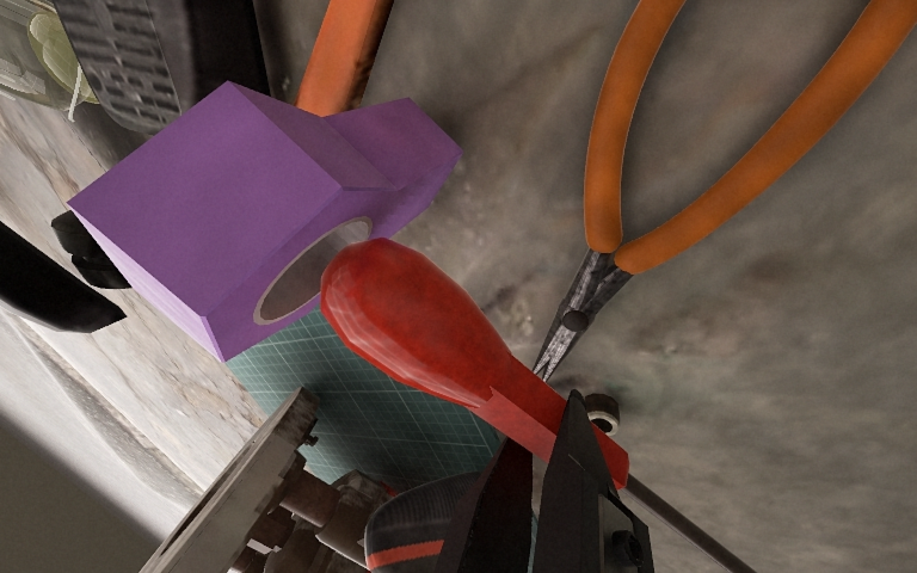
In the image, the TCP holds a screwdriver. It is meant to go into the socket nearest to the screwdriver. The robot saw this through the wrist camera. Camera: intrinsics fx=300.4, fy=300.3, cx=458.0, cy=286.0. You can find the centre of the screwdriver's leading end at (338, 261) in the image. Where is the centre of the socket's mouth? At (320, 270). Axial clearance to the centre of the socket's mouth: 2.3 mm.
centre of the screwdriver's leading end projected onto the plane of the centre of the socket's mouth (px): (332, 256)
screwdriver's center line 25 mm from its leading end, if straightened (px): (401, 319)
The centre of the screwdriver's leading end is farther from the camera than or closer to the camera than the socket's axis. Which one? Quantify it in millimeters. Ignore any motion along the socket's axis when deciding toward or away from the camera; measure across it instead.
2.7 mm closer
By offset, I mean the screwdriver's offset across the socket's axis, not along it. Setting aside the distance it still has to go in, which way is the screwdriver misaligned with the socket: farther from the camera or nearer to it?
Nearer
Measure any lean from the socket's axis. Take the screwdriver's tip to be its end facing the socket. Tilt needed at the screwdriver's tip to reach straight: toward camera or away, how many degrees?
Away, 2°
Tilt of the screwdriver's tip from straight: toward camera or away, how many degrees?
Toward, 2°
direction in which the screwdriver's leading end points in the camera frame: [-0.77, -0.62, -0.14]
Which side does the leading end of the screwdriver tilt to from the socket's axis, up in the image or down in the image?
down
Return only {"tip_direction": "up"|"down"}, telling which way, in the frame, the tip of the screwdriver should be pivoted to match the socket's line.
{"tip_direction": "up"}
